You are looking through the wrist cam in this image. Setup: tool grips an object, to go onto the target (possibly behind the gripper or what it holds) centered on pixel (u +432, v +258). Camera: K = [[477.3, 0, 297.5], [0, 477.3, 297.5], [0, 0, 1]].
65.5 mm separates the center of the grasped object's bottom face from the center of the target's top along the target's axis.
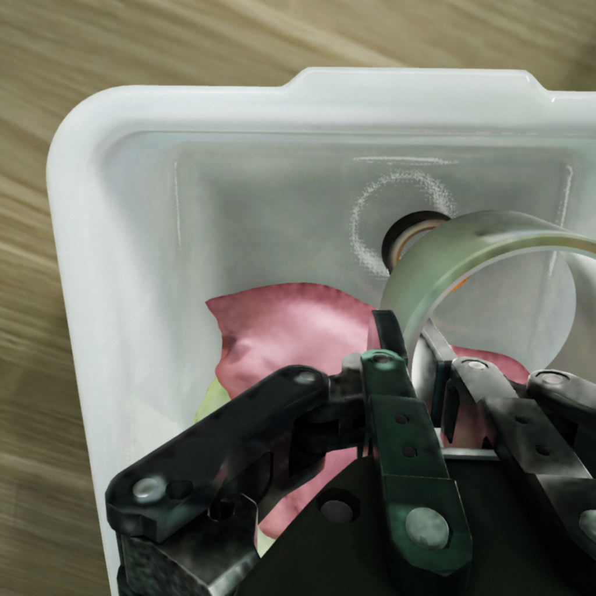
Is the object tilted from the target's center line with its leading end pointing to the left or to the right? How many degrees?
right, 0.2°
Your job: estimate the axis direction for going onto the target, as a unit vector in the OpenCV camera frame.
[0.03, -0.34, 0.94]
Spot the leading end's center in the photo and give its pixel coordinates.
[481, 315]
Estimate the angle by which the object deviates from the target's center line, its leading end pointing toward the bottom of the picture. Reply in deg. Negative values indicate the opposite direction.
0.7
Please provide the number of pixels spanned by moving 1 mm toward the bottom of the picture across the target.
1.8
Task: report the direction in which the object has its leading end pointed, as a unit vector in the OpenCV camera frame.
[0.03, -0.33, 0.94]
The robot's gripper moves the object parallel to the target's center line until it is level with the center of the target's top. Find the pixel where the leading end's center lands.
[441, 270]
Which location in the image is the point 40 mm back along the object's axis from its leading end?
[522, 360]
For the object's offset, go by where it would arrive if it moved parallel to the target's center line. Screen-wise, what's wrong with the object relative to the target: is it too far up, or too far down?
It's too far down on the screen.
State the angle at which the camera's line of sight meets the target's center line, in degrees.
20.6°
